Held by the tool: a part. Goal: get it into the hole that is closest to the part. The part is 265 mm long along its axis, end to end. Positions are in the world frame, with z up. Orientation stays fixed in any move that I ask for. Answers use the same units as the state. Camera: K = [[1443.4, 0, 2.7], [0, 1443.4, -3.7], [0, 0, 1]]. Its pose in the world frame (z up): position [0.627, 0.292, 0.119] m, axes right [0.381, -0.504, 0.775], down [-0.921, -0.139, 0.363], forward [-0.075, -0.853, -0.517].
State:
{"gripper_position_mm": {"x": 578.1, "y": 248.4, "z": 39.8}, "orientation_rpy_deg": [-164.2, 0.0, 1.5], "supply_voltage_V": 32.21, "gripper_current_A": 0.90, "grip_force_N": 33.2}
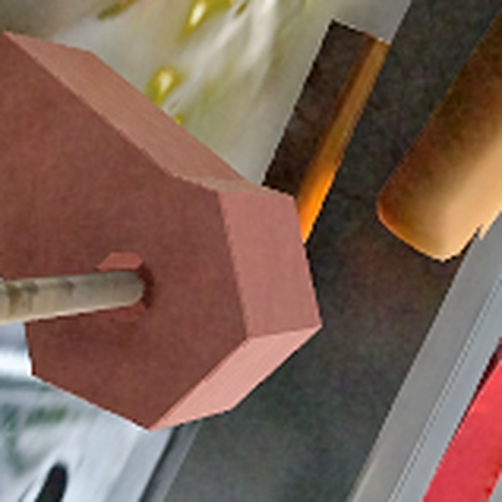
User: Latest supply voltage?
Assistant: 32.21 V

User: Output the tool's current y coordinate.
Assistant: 248.4

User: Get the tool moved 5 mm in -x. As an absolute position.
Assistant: {"x": 573.1, "y": 248.4, "z": 39.8}
